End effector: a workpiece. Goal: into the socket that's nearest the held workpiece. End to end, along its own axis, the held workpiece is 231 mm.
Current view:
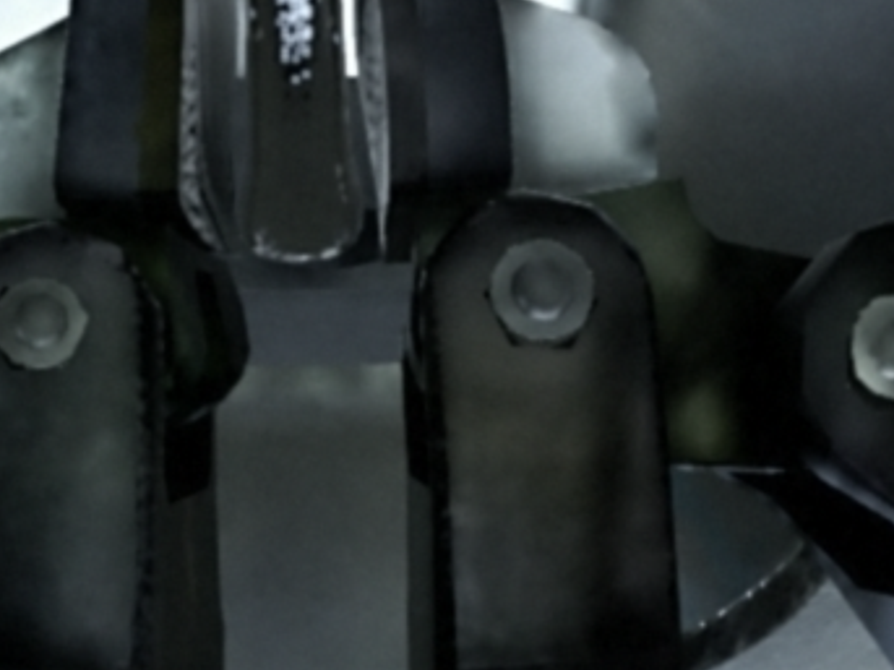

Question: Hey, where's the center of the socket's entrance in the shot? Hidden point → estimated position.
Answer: x=330, y=236

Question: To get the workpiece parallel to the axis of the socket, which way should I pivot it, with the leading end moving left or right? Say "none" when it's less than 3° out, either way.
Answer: none

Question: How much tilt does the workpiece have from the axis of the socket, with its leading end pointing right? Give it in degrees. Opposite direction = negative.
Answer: 1.1

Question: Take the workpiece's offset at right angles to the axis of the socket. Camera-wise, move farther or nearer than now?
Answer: Farther

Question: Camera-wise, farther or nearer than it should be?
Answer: Nearer

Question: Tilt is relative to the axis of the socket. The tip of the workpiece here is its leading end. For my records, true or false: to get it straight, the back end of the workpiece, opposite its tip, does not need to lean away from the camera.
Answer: False

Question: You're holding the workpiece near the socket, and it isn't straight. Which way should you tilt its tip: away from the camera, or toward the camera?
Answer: toward

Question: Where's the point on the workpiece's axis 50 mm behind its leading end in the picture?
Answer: x=298, y=125

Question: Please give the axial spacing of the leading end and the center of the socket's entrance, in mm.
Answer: 7 mm

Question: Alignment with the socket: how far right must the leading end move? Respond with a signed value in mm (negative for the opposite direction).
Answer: 5

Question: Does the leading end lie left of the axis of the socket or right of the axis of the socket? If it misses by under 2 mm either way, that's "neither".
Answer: left

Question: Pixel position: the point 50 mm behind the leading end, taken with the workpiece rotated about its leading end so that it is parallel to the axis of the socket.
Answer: x=306, y=111

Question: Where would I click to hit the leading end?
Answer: x=300, y=242

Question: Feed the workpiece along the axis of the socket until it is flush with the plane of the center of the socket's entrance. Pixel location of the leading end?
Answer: x=299, y=255
